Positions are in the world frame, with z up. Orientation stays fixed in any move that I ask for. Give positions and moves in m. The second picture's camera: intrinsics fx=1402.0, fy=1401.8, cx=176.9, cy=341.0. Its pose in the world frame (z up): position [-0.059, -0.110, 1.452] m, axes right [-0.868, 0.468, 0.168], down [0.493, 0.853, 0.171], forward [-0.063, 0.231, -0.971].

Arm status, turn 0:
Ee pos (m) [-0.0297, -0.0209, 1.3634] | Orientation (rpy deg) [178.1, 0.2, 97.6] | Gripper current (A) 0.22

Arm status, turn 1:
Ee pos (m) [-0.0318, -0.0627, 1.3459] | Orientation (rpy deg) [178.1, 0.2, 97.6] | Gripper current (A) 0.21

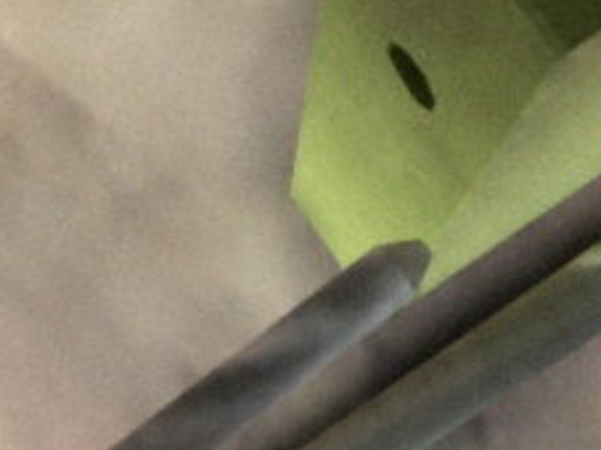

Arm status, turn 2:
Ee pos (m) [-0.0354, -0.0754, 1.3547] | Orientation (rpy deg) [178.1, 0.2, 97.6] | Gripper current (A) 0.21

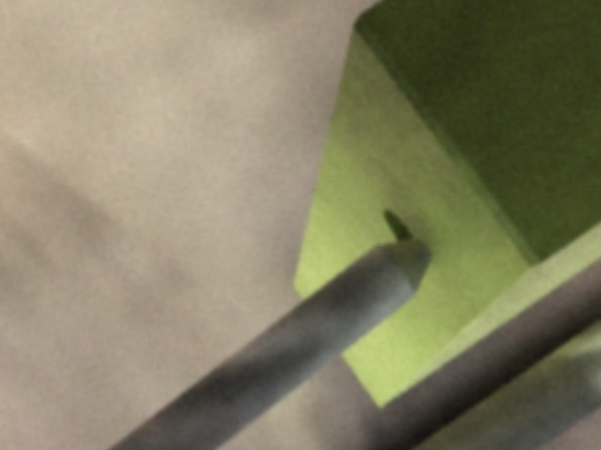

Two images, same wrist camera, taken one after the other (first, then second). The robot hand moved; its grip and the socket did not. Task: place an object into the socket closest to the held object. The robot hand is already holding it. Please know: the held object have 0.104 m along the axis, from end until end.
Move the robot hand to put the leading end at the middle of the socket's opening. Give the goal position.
[-0.0358, -0.0754, 1.3486]
